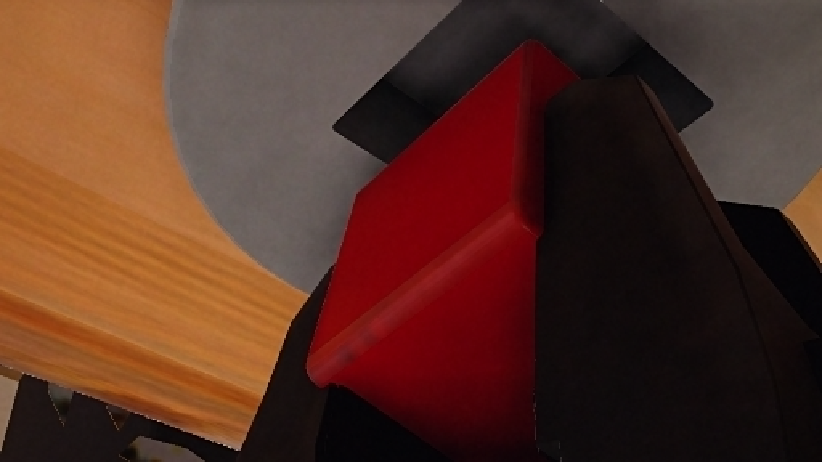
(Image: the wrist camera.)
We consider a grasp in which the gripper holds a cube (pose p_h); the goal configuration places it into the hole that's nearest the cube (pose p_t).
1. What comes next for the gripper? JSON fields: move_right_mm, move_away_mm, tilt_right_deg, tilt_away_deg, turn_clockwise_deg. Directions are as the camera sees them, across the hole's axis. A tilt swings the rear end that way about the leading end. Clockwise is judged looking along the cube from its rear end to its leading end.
{"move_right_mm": 1.1, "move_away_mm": -5.3, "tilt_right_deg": 10, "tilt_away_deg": 9, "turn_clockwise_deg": 2}
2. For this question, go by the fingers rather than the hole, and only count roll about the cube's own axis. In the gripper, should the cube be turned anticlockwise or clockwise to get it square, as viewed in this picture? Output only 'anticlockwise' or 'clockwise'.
clockwise
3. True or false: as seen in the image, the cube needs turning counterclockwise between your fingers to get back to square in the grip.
False
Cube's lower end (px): (535, 195)
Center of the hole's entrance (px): (525, 116)
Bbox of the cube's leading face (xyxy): [356, 30, 723, 324]
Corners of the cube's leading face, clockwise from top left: (356, 188), (529, 30), (723, 202), (539, 324)
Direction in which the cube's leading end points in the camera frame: [0.13, -0.64, 0.76]
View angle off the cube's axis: 37°
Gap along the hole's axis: 8 mm
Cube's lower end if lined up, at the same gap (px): (536, 159)
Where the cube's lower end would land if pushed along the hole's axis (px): (524, 151)
